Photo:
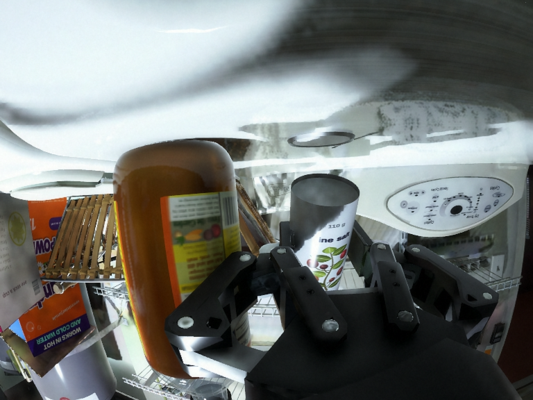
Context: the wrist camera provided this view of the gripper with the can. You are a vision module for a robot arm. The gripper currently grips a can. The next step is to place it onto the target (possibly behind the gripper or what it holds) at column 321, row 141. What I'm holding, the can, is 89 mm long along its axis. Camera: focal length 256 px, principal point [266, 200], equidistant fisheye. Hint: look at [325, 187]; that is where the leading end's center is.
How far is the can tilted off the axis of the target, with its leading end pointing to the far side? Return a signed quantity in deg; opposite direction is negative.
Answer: -27

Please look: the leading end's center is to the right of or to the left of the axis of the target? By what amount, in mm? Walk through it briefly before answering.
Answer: Leading end at [325, 187], target at [321, 141]
Gap along the axis ≈ 27.1 mm
Pushed straight on, it lands at [322, 141]
Its miss has a component of 0.7 px right
Scale that way ≈ 1.7 px/mm
Offset = 0.7 / 1.7 = 0.4 mm
So: 0.4 mm right

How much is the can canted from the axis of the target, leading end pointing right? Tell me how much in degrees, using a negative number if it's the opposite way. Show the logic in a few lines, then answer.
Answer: Leading end at [325, 187]
50 mm back along its center line: [317, 252]
If it were straight, that would be at [328, 270]
The difference has a component of 11.3 px left
At about 1.54 px/mm, that's 11.3 / 1.54 = 7.3 mm
Its back end leans asin(7.3 / 50) = 8° that way, so its leading end points right
So: +8
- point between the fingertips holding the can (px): [317, 232]
